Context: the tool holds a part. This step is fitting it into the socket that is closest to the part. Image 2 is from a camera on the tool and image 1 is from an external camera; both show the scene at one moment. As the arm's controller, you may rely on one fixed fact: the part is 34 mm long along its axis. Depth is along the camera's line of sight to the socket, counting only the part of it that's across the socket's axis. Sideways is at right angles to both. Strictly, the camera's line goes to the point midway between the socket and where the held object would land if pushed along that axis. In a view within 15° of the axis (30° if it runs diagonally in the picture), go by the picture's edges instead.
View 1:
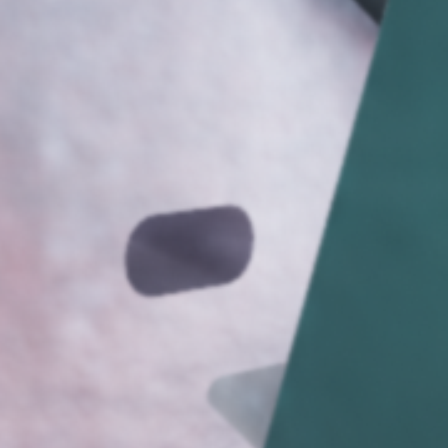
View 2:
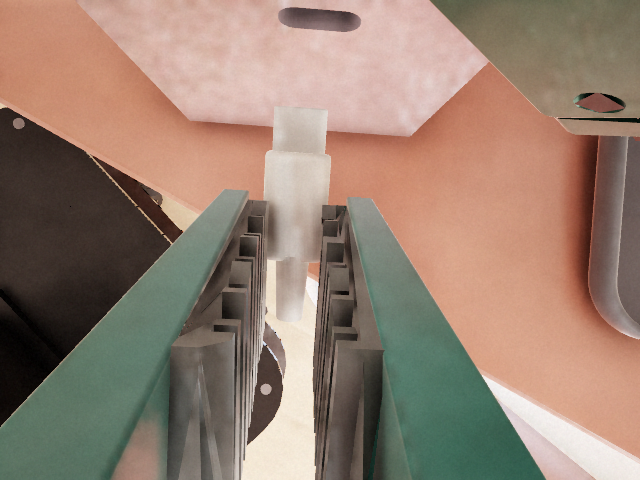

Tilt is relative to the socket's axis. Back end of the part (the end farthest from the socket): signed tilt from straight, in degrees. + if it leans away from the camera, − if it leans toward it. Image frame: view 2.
12°
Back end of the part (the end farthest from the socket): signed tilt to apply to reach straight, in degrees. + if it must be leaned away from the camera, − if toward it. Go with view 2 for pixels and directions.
-12°
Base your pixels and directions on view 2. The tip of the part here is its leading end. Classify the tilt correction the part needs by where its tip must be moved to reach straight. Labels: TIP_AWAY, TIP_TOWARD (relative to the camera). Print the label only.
TIP_AWAY
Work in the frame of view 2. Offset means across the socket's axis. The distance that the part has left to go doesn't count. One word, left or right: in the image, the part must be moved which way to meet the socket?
right
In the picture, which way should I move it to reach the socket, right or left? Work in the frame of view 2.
right
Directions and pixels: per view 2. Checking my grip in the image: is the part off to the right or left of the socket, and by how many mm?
Left, 1.8 mm
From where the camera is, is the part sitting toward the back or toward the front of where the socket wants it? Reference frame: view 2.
back
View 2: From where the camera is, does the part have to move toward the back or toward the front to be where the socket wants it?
front
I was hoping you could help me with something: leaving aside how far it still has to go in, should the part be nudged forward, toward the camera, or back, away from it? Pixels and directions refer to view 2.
forward
